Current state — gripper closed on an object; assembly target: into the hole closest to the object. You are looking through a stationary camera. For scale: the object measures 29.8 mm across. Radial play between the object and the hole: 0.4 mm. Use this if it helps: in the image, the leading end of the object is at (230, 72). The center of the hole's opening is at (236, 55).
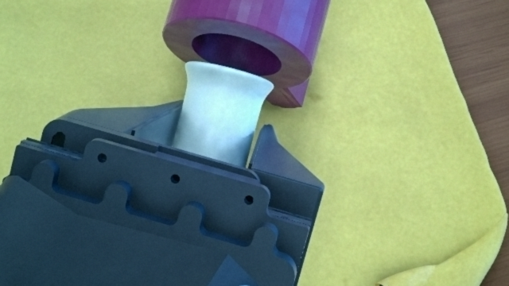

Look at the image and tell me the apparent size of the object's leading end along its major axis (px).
91 px
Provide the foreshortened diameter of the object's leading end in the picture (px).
11 px
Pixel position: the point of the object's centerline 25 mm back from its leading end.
(211, 146)
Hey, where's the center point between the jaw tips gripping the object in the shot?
(225, 131)
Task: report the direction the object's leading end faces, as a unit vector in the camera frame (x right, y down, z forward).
[0.24, -0.97, 0.07]
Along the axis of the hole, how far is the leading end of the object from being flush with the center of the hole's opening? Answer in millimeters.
6 mm
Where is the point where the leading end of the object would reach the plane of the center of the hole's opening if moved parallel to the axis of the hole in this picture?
(235, 55)
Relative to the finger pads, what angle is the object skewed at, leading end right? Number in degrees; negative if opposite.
-2.0
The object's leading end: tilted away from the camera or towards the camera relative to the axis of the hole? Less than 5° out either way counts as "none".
Towards
